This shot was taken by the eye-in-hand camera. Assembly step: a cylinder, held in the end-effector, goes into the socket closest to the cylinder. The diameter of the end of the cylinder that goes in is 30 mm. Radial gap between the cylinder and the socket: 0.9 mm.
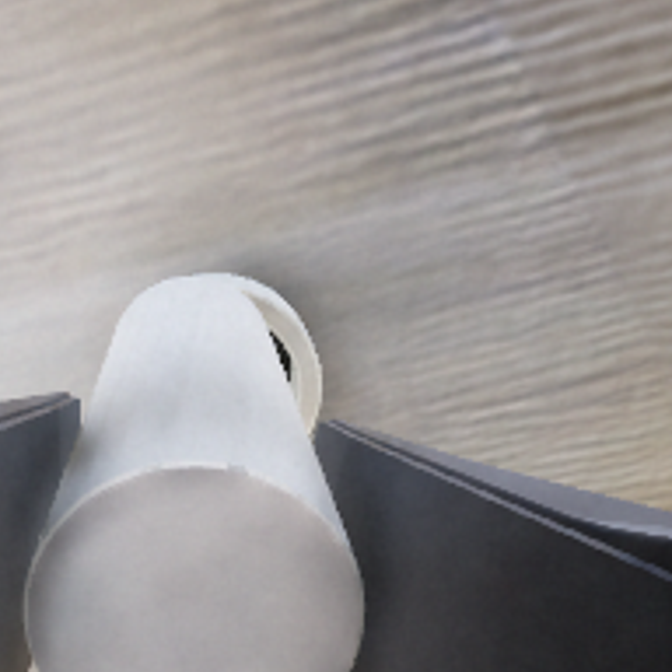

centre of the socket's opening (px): (214, 391)
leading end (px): (192, 354)
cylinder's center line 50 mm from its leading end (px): (191, 451)
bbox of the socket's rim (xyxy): [128, 308, 300, 471]
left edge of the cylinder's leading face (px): (112, 353)
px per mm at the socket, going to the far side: 4.9
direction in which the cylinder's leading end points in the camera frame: [0.00, -0.27, 0.96]
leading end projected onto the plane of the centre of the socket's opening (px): (192, 349)
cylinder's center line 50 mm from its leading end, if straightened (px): (184, 448)
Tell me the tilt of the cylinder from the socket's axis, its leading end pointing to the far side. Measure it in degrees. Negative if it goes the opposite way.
-1
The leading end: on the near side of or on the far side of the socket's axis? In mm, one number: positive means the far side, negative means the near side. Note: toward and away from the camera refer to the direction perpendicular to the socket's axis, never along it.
-8.4
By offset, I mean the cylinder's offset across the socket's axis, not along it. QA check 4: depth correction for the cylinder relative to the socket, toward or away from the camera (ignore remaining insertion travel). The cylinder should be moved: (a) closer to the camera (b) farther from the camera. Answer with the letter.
b
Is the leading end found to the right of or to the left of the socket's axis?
left
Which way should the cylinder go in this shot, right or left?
It should go right.
